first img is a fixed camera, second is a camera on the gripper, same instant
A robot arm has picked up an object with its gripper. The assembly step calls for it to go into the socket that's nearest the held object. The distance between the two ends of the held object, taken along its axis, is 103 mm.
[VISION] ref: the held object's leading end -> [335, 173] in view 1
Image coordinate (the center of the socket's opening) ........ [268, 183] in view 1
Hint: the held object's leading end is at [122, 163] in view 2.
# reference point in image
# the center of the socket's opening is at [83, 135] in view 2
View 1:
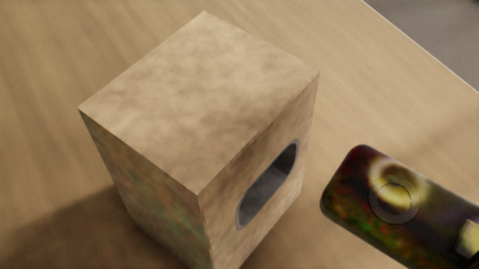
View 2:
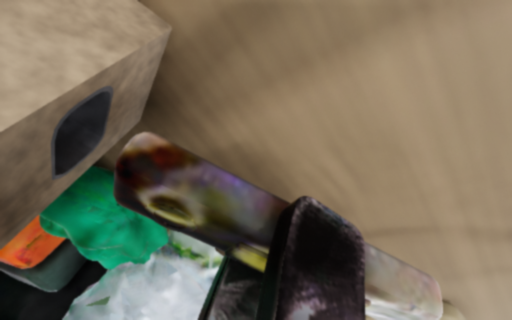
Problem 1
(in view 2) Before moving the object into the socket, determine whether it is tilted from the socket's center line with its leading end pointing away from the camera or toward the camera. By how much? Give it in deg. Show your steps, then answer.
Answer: Leading end at [122, 163]
50 mm back along its center line: [281, 240]
If it were straight, that would be at [272, 256]
The difference has a component of 1.2 px toward the camera
At about 1.44 px/mm, that's 1.2 / 1.44 = 0.8 mm
Its back end leans asin(0.8 / 50) = 1° that way, so its leading end points away from the camera
Final answer: 1 degree away

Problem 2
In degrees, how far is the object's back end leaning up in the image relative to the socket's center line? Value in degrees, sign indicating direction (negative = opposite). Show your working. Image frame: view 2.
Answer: Leading end at [122, 163]
50 mm back along its center line: [281, 240]
If it were straight, that would be at [272, 256]
The difference has a component of 18.5 px up in the image
At about 3.43 px/mm, that's 18.5 / 3.43 = 5.4 mm
Its back end leans asin(5.4 / 50) = 6° that way, so its leading end points down in the image
Final answer: 6

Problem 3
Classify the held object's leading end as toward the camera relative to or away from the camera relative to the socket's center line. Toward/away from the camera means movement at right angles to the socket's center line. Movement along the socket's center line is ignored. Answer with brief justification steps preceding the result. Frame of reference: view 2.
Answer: View 2: leading end at [122, 163], socket at [83, 135]
View 1: leading end at [335, 173], socket at [268, 183]
Let g be the gap along the axis, d the offset away from view 2's camera, and s the offset downward in view 2
s ≈ 1.1 mm
In view 2 it looks 11.1 mm out along the axis: 0.95 g + 0.32 d = 11.1
In view 1 it looks -13.8 mm across the axis (down is positive): 1.0 d + 0.07 s = -13.8
Solving: g = 16.4 mm, d = -13.9 mm
Final answer: toward
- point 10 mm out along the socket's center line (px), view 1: [294, 200]
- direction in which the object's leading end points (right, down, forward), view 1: [-0.82, -0.49, 0.30]
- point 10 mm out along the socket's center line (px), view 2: [113, 153]
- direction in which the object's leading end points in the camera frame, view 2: [-0.86, -0.46, -0.20]
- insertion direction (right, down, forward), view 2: [-0.81, -0.56, -0.19]
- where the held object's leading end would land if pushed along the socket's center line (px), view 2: [62, 127]
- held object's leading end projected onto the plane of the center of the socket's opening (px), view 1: [290, 146]
